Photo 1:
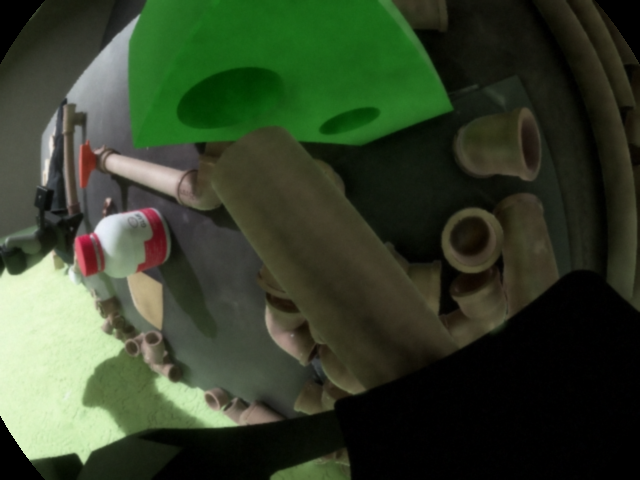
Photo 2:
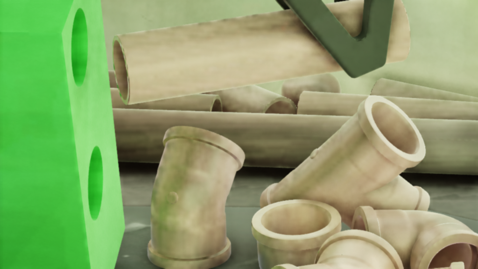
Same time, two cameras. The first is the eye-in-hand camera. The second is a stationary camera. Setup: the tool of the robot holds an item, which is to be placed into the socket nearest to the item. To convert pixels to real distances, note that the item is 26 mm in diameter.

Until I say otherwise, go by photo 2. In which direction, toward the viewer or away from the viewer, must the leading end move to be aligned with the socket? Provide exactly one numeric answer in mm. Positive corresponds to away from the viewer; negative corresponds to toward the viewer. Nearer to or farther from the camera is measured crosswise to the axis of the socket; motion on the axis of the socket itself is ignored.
1.4

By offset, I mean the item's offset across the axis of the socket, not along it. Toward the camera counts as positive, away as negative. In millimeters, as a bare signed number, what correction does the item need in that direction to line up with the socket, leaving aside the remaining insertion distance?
-1.4

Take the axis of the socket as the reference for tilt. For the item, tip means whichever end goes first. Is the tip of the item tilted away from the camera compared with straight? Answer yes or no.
no

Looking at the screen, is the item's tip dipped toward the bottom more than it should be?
Yes

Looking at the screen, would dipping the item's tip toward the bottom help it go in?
No

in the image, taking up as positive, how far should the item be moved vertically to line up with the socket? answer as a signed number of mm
+8.0 mm
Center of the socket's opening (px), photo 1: [231, 102]
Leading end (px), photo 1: [252, 161]
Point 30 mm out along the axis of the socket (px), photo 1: [262, 208]
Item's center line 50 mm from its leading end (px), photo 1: [367, 310]
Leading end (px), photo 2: [120, 70]
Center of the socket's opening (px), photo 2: [79, 47]
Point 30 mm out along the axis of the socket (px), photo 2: [159, 49]
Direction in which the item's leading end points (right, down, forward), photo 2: [-0.96, 0.16, -0.25]
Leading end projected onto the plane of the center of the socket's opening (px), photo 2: [78, 69]
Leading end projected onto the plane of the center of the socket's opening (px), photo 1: [238, 113]

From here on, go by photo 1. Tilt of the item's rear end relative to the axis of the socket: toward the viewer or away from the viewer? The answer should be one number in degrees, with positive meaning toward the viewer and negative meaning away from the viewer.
16

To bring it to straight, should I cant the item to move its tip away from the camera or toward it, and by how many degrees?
Tip toward the camera, 16°
